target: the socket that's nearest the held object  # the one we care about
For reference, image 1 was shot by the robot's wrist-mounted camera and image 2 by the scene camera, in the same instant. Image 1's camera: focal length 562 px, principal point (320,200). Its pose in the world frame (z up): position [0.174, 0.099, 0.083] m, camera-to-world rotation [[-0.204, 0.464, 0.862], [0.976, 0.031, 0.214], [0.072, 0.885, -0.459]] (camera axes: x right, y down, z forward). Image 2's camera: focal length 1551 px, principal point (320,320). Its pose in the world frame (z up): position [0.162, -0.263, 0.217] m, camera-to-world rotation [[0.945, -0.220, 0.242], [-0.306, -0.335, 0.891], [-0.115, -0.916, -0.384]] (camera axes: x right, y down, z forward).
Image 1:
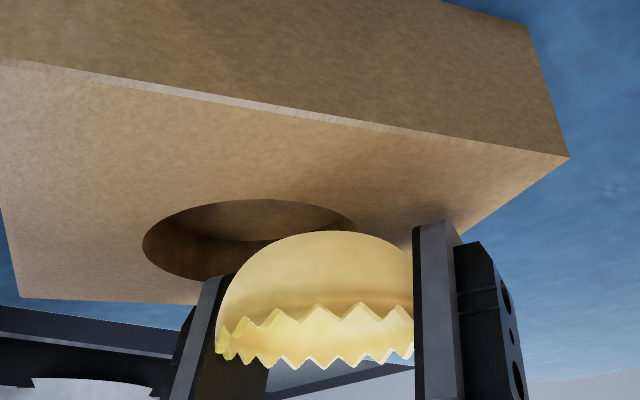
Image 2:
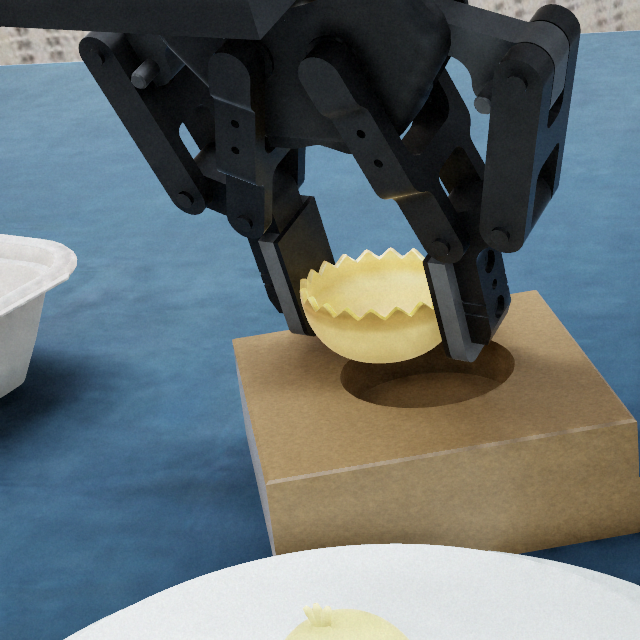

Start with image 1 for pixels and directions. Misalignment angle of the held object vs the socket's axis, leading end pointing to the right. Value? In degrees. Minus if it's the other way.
2
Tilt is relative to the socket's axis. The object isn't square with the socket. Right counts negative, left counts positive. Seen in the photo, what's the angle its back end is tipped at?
2°
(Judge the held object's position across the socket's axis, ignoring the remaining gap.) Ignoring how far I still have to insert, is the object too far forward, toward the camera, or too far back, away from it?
It's too far forward.
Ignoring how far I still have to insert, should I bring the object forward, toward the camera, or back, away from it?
I should bring it back.
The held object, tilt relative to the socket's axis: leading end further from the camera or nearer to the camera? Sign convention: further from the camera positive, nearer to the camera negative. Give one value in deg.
-1
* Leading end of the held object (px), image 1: (325,251)
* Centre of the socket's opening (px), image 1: (255,249)
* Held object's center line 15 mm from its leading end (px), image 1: (329,318)
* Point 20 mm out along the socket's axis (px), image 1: (256,337)
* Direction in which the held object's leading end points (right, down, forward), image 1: [-0.04, -0.89, 0.45]
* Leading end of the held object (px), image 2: (386,345)
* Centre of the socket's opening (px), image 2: (426,368)
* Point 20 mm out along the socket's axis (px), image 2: (420,303)
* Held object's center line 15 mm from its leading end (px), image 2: (382,298)
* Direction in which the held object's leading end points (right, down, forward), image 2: [0.09, 0.91, 0.40]
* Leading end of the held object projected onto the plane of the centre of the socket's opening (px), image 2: (387,354)
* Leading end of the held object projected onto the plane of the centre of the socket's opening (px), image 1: (324,239)
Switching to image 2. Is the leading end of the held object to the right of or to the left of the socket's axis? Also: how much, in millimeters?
10.8 mm left
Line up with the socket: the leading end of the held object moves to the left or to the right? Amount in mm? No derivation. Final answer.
10.8 mm right
